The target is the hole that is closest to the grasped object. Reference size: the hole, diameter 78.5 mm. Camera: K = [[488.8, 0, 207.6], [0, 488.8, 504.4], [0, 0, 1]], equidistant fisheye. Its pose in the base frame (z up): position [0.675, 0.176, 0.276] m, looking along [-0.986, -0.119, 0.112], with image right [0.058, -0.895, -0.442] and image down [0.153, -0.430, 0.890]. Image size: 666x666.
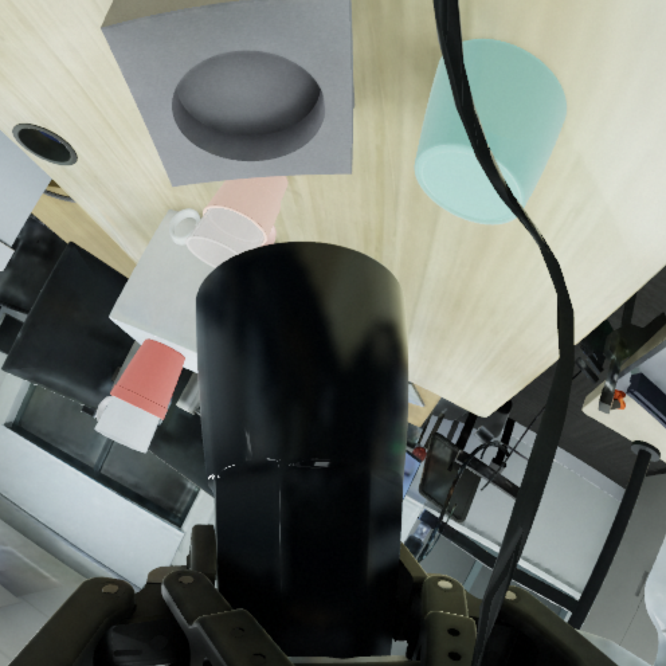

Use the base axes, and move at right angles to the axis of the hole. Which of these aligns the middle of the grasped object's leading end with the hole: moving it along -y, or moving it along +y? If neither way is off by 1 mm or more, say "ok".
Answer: +y
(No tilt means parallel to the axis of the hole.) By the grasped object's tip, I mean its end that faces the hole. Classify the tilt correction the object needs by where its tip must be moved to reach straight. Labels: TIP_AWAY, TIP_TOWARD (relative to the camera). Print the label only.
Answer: TIP_TOWARD
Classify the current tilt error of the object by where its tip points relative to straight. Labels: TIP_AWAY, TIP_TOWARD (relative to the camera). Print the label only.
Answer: TIP_AWAY
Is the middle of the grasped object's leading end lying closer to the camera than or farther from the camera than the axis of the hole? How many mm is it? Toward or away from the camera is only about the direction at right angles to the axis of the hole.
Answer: closer, 6 mm
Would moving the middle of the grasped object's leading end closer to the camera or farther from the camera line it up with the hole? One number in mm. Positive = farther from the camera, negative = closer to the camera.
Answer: 6
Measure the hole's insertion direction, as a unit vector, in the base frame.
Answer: [-0.27, 0.37, -0.89]
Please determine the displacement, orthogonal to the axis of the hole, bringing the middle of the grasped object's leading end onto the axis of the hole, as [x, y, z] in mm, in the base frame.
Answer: [-9.4, 15.6, 9.4]
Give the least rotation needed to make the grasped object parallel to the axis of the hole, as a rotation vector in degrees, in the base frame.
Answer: [0, -3, -1]
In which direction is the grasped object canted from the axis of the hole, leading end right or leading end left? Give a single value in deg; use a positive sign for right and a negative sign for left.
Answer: -1
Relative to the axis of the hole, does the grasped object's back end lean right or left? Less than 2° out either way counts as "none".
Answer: none
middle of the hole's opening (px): (248,110)
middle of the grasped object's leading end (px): (300,307)
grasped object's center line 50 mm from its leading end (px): (304,434)
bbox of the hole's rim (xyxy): [172, 50, 325, 161]
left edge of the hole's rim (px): (173,115)
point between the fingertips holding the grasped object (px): (294,547)
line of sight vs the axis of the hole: 37°
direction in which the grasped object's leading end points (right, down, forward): [0.04, -0.98, 0.18]
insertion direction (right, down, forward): [0.04, -0.99, 0.12]
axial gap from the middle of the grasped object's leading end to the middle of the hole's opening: 130 mm
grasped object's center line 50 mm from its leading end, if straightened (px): (302,436)
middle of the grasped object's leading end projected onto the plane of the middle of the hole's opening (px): (286,101)
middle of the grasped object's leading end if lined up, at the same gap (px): (248,315)
